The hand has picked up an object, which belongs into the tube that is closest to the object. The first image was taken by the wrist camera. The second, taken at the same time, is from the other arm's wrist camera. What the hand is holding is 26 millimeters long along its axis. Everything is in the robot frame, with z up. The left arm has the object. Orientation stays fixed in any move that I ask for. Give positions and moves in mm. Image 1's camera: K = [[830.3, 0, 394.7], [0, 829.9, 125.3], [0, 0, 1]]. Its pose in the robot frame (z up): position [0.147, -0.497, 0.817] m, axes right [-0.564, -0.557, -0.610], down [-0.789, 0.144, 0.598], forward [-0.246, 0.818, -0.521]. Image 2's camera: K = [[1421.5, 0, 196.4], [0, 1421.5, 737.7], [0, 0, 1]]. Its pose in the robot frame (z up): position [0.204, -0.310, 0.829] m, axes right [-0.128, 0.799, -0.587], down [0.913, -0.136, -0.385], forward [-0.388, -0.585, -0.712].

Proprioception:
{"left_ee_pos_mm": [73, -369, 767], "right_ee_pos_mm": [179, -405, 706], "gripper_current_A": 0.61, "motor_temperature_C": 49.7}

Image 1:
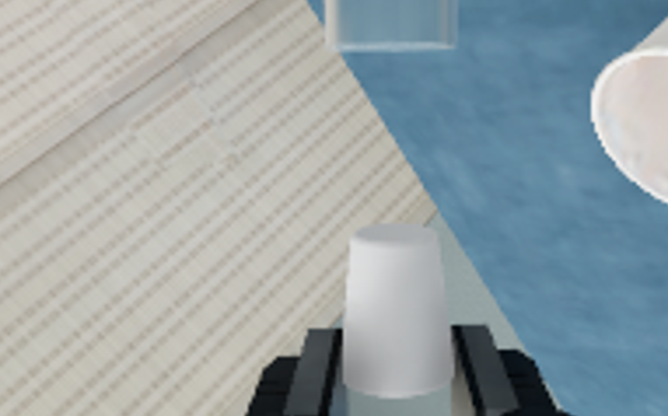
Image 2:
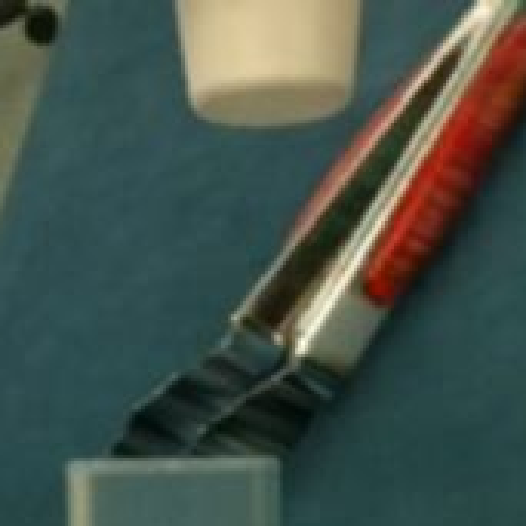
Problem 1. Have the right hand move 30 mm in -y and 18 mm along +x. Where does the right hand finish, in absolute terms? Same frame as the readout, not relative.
[197, -435, 706]
